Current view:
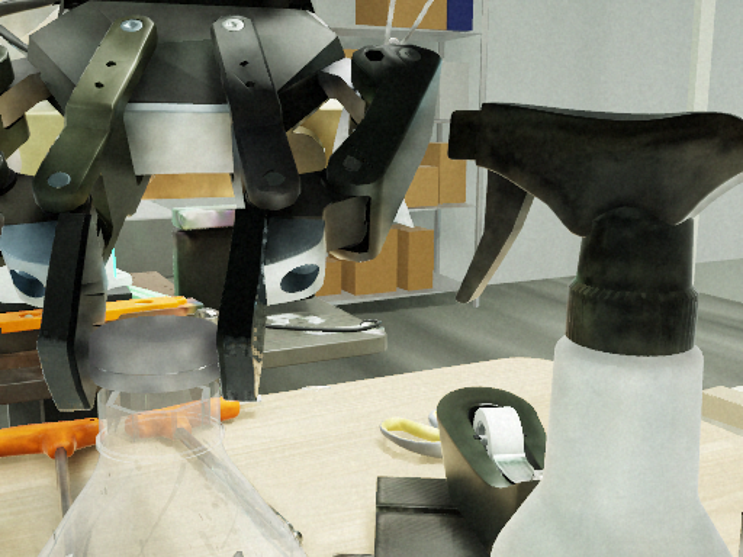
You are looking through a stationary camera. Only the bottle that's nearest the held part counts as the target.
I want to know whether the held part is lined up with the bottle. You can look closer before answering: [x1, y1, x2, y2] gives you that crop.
[40, 290, 230, 480]
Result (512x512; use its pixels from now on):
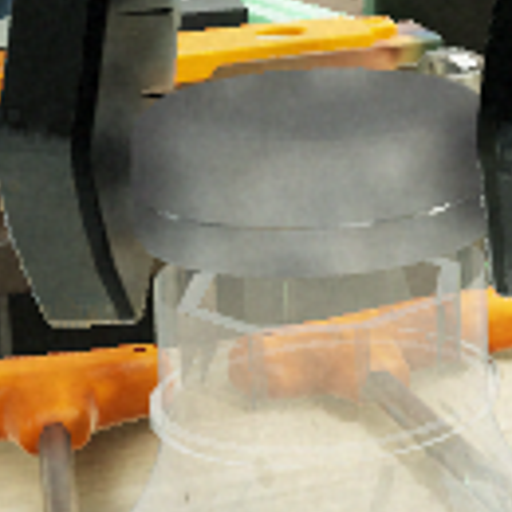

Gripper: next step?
It's lined up and straight, so push it straight on.

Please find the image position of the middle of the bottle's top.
(322,285)

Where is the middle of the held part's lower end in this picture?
(319,224)

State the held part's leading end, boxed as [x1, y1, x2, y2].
[133, 177, 498, 279]

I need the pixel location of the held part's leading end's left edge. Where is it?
(134,235)

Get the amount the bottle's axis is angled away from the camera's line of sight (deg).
72°

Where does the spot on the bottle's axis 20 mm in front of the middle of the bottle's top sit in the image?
(310,25)

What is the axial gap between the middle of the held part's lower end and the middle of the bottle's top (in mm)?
4 mm

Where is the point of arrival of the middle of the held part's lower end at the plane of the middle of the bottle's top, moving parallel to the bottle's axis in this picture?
(322,279)

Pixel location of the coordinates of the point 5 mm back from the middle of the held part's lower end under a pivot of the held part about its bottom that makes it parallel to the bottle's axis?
(316,160)
